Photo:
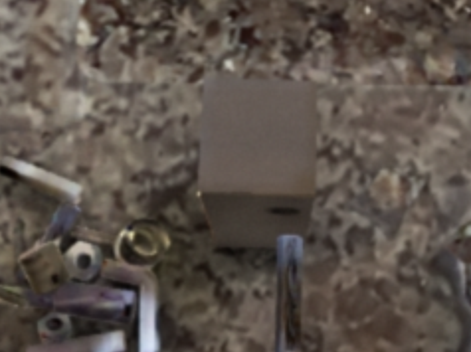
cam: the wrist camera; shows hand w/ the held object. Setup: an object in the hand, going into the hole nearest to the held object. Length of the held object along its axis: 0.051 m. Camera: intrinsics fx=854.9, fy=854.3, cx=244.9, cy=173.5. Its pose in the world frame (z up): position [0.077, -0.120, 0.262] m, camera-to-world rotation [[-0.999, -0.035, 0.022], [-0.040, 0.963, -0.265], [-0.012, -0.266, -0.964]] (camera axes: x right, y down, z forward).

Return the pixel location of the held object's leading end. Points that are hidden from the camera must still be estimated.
[290, 237]
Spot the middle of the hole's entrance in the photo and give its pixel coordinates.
[283, 211]
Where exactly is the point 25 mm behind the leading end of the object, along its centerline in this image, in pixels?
[288, 328]
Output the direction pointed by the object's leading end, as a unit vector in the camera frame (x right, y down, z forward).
[0.03, -0.97, 0.26]
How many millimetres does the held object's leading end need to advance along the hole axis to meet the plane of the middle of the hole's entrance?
6.8 mm
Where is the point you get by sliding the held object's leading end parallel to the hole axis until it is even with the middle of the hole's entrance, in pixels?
[290, 213]
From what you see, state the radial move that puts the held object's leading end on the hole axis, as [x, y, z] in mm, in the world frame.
[2.2, 0.0, 2.3]
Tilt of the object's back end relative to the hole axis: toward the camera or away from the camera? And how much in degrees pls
0°
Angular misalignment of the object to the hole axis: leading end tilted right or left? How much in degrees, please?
0°
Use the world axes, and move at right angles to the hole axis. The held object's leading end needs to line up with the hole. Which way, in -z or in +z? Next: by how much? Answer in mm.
Hard to tell from this view: probably between 3.0 mm -z and 7.0 mm +z. A closer look or another angle would help.
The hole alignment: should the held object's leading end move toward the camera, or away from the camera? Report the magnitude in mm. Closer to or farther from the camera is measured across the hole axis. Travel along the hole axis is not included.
Can't tell exactly from this view: somewhere between 9.0 mm toward and 2.0 mm away. I'd look again from closer, or from another side.
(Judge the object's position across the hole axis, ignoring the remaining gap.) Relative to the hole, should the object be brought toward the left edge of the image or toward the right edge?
It should be brought toward the left edge.
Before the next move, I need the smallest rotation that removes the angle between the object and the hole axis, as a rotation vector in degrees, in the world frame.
[0, 0, 0]
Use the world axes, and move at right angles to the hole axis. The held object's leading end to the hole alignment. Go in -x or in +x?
+x
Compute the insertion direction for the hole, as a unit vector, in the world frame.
[0.00, -1.00, 0.00]
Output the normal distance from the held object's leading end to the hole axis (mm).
3.2 mm
